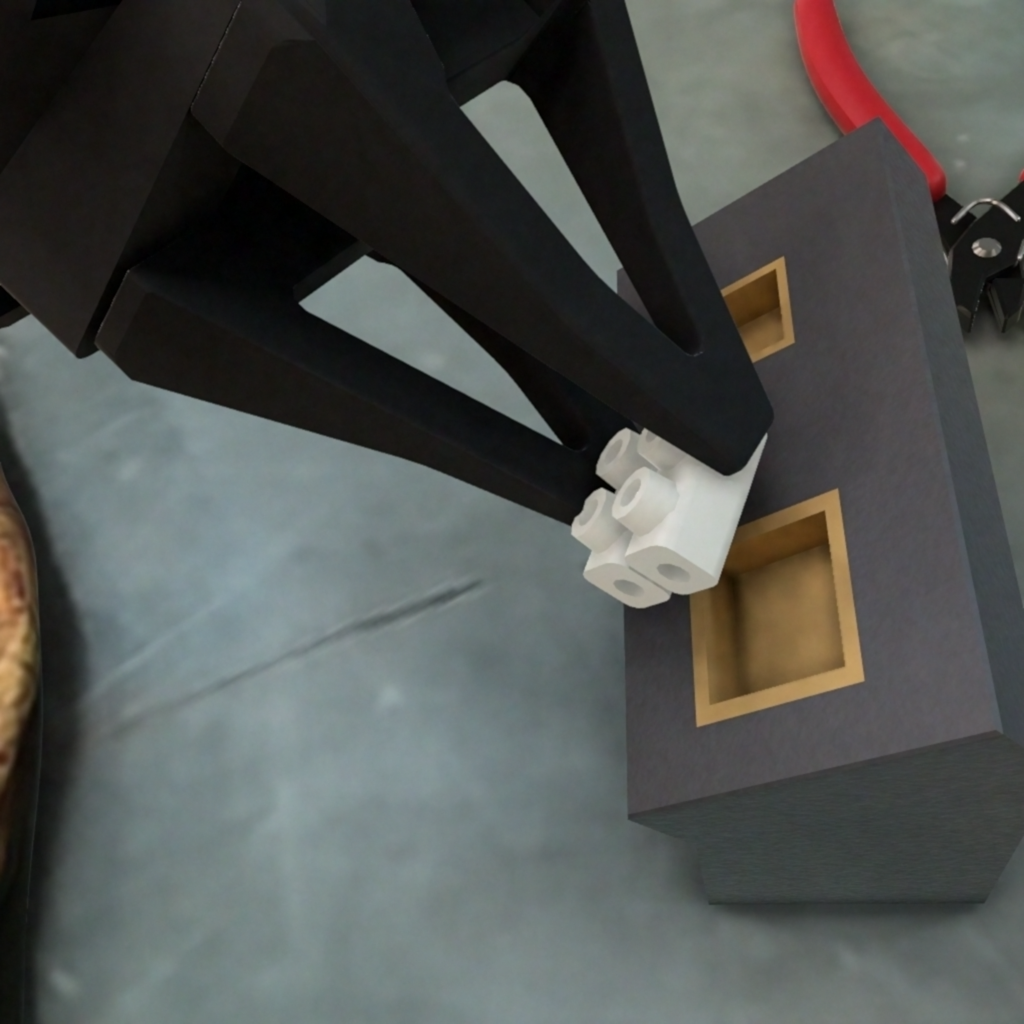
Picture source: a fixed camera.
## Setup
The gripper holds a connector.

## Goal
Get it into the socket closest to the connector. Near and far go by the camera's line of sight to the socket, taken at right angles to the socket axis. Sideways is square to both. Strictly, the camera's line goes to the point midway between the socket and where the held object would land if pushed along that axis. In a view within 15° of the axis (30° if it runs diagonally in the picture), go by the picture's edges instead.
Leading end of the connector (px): x=703, y=524
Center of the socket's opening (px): x=767, y=607
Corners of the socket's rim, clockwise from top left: x=700, y=557, x=825, y=509, x=845, y=666, x=709, y=705
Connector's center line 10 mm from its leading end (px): x=647, y=488
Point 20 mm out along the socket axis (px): x=686, y=555
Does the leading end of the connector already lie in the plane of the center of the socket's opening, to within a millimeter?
No
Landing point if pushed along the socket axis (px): x=766, y=567
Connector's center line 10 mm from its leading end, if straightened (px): x=659, y=495
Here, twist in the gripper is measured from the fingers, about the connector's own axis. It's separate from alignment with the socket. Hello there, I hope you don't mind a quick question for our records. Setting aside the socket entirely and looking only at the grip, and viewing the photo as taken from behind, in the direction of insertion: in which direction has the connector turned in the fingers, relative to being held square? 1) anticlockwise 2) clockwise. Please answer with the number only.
2
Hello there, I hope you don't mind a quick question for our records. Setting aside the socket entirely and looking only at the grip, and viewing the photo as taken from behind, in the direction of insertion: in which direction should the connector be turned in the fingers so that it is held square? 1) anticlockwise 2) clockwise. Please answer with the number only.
1
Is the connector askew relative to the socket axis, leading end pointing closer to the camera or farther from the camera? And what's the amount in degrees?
Closer, 20.9 degrees
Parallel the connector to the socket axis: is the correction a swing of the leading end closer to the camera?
No
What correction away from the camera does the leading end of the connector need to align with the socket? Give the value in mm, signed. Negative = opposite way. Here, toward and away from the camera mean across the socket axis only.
-4.3
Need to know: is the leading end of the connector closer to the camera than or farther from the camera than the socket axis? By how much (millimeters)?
Farther, 4.3 mm
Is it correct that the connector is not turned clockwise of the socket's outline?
No
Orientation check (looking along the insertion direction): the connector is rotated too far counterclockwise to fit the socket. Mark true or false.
False
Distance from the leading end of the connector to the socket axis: 6.5 mm
